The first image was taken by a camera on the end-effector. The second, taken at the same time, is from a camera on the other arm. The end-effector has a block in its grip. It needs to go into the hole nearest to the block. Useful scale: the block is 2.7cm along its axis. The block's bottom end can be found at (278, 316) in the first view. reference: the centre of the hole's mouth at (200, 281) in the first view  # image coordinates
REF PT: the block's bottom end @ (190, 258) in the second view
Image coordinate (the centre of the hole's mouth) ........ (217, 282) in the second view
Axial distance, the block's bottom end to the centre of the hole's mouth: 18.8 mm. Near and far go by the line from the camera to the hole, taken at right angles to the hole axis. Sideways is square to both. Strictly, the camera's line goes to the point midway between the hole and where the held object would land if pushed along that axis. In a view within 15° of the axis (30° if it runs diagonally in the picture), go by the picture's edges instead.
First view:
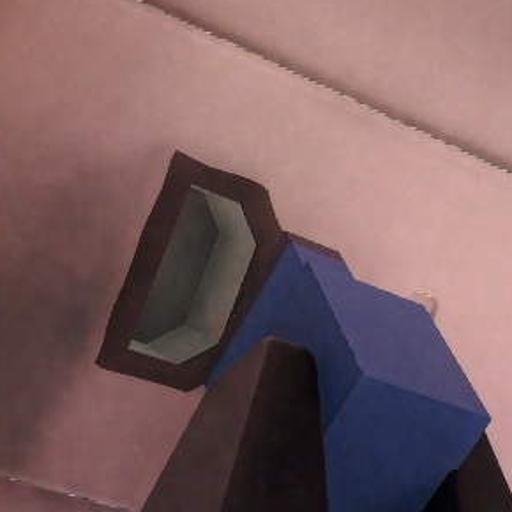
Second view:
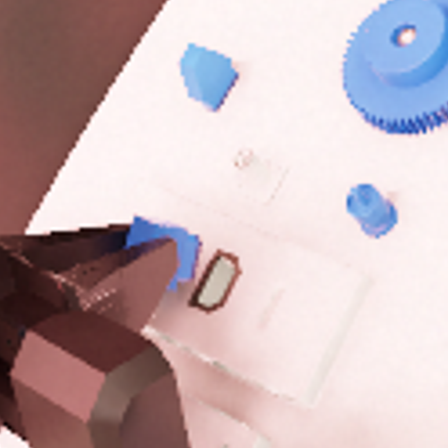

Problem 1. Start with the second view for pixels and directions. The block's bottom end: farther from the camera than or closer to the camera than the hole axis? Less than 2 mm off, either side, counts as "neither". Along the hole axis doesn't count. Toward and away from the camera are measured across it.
neither
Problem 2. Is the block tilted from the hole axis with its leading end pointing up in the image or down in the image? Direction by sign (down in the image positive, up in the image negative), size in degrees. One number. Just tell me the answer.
-22
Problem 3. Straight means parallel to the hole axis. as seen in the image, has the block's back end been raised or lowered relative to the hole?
it's been lowered.
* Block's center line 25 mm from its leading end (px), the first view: (352, 486)
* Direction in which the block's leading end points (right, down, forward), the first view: [-0.26, -0.50, 0.83]
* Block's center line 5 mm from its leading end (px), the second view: (181, 256)
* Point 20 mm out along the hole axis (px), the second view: (187, 256)
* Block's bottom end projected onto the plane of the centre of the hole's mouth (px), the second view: (218, 282)
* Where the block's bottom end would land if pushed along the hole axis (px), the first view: (205, 282)
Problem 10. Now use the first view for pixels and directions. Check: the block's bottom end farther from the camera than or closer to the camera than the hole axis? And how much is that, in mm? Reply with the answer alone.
Farther, 0.6 mm
